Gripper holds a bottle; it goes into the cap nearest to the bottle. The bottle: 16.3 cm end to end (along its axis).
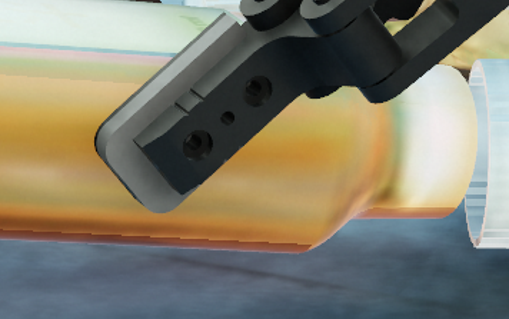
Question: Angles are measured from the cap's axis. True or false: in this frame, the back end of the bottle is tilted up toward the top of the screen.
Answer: True
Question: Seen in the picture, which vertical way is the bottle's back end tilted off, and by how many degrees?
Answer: Up, 3°
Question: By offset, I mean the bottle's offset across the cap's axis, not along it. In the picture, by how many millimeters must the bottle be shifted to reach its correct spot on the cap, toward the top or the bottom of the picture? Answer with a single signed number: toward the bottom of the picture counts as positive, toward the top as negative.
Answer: +2.3 mm
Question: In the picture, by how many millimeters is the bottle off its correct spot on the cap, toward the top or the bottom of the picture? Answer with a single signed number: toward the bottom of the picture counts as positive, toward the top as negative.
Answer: -2.3 mm
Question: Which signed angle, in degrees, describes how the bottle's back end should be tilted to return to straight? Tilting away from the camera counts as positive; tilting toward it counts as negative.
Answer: +21°
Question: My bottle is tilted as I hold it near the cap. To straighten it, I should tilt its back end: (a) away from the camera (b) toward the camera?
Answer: a
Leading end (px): (440, 141)
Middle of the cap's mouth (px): (476, 153)
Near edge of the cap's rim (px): (488, 153)
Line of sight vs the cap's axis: 82°
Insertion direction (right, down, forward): [0.99, 0.01, 0.13]
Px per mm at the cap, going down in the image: 4.7
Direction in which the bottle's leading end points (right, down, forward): [0.88, 0.06, 0.47]
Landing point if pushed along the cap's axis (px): (474, 142)
